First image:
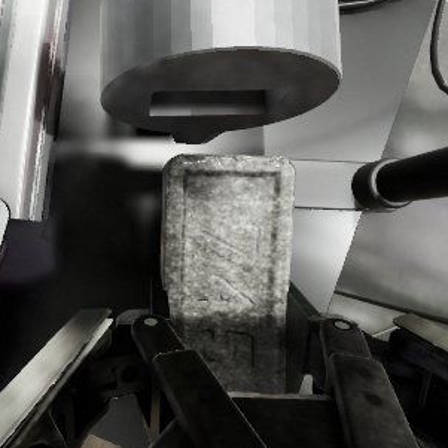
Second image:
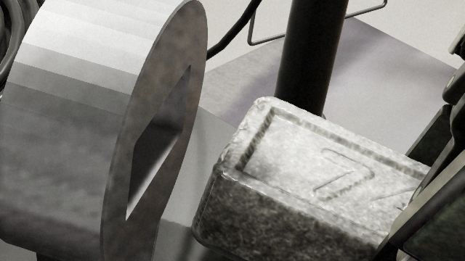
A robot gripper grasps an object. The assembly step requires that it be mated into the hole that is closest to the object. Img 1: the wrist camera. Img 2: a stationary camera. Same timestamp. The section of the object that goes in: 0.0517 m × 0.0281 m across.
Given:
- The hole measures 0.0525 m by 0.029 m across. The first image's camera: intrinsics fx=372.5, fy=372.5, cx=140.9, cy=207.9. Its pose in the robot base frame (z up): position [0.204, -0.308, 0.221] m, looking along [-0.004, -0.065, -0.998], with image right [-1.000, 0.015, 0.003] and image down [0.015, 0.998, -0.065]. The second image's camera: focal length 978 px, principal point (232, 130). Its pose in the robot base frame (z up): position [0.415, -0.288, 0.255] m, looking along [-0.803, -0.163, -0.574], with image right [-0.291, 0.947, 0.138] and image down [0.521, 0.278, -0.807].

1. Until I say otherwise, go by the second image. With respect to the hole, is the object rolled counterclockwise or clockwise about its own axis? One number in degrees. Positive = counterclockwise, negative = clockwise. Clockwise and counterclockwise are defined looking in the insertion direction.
+1
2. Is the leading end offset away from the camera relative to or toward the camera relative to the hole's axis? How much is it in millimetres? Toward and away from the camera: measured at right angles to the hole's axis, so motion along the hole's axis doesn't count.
Away, 7.0 mm
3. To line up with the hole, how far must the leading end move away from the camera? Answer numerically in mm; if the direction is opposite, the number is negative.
-7.0
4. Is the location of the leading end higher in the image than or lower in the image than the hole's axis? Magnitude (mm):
Lower, 1.1 mm
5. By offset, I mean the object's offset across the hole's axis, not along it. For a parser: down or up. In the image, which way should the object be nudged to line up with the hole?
up
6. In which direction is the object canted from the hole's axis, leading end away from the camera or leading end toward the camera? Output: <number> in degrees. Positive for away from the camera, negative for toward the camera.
-4
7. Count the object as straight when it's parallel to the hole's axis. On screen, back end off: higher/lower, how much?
Lower, 7°
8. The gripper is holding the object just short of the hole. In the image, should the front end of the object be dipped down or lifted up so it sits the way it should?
down
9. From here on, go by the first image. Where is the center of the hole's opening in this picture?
(213, 103)
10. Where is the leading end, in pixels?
(224, 154)
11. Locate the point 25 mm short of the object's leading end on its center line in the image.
(222, 213)
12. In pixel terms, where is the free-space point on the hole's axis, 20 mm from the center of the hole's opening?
(215, 152)
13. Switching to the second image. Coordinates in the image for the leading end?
(221, 160)
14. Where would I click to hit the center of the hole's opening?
(160, 138)
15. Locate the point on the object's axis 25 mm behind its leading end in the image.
(292, 191)
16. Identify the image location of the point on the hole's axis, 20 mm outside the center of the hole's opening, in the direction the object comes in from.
(219, 155)
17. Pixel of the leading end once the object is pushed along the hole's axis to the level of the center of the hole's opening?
(163, 142)
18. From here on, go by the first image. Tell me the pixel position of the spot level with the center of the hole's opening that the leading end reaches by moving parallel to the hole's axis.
(223, 107)
